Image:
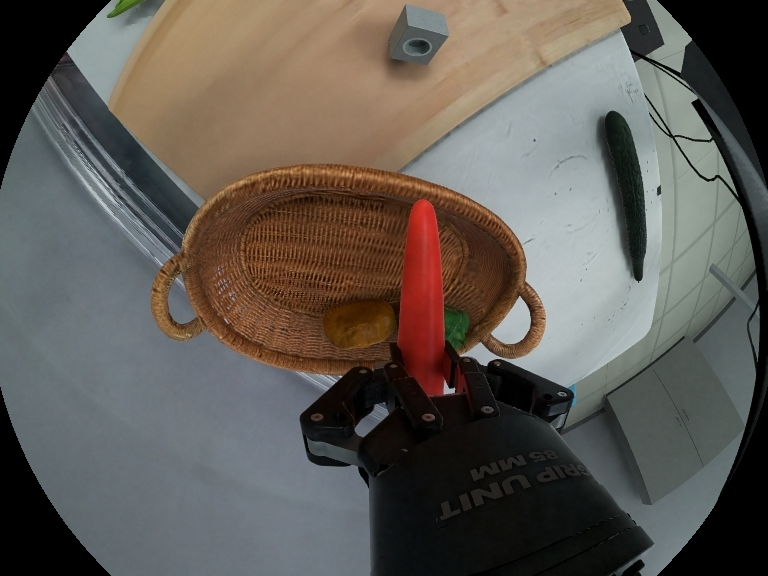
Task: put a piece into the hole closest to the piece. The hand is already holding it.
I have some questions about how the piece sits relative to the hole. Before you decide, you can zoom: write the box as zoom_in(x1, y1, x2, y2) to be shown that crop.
zoom_in(220, 0, 600, 380)
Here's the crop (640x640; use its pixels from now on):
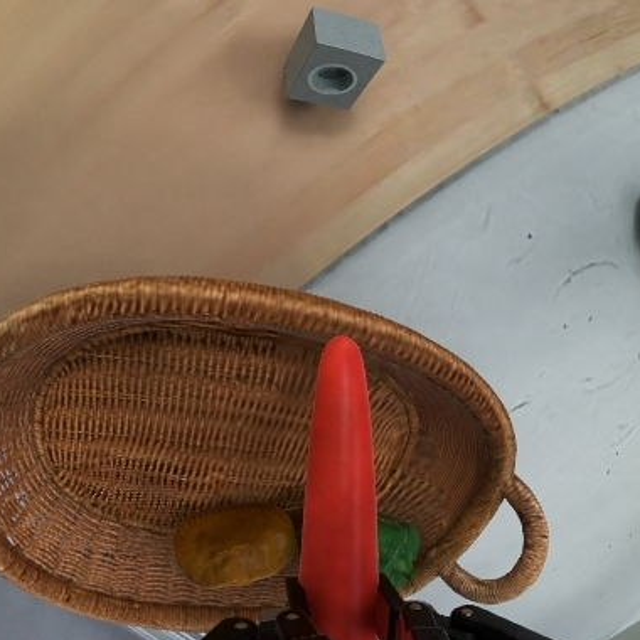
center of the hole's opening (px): x=332, y=79
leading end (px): x=341, y=336
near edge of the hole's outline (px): x=331, y=66
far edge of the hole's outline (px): x=333, y=92
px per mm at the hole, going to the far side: 1.4
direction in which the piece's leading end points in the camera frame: [-0.04, -0.97, -0.25]
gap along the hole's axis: 128.6 mm
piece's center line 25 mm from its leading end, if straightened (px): x=343, y=399
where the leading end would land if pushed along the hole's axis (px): x=323, y=87

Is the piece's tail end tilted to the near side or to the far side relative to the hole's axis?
far side

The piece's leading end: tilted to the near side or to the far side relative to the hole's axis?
near side

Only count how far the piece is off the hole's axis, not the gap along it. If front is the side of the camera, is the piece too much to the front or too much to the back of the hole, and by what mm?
Too much to the back, 5.6 mm.
